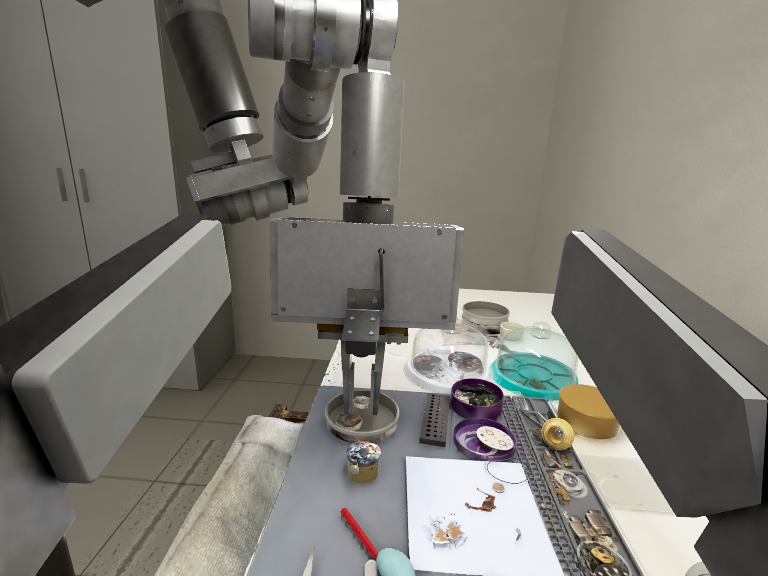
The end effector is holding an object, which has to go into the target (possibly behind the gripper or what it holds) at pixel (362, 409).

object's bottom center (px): (362, 404)
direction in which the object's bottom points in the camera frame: [-0.05, 0.98, 0.21]
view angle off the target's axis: 56°
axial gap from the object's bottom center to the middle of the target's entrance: 5 mm
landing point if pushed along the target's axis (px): (362, 408)

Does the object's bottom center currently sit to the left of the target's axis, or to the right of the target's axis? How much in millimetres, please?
0 mm

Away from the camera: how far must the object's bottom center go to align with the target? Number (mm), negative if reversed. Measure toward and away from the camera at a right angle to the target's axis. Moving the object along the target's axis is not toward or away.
-1

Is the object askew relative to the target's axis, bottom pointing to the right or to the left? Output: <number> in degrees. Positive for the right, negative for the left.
-1

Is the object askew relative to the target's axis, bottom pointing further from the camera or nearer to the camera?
nearer

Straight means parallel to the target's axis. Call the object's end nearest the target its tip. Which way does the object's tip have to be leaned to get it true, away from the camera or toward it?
Away
